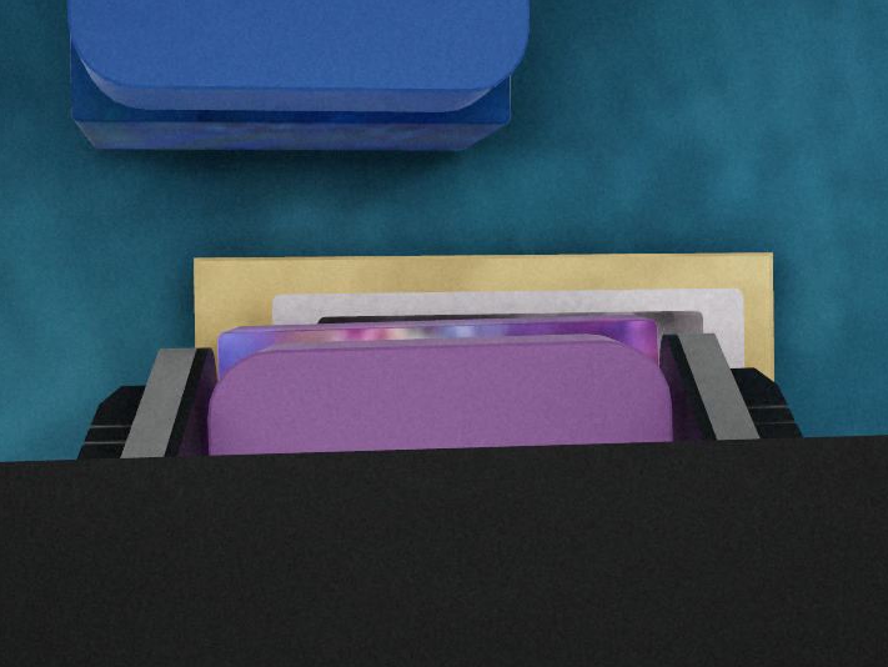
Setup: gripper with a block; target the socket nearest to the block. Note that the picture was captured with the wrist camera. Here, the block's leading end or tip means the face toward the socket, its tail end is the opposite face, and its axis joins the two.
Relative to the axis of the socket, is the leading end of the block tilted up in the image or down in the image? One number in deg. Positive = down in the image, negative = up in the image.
-0.9
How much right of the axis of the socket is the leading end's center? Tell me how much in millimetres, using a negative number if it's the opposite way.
-13.5
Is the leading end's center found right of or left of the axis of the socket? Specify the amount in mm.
13.5 mm left
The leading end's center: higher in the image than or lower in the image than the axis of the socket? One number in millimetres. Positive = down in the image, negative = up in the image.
0.4
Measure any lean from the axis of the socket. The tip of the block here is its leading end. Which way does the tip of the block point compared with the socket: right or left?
Right
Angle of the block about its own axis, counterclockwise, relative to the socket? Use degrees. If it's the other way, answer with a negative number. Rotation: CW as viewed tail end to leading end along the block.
0.9
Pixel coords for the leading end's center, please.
(439, 422)
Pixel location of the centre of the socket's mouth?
(515, 414)
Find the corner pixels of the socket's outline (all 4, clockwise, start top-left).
(316, 316), (703, 310), (705, 508), (320, 523)
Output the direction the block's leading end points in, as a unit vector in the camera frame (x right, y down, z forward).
[-0.01, -0.03, 1.00]
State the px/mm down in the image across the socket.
6.3
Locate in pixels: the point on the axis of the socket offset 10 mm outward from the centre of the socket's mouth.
(529, 419)
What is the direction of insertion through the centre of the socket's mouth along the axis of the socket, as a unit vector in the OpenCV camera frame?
[-0.17, -0.01, 0.99]
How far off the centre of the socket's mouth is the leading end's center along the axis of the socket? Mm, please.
Can't tell exactly from nearly end-on: about 0 to 23 mm. A side view would help.
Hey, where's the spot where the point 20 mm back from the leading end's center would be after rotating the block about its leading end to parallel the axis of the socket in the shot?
(462, 434)
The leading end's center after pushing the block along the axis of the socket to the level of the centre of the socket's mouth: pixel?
(432, 418)
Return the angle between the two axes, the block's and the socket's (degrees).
9.0
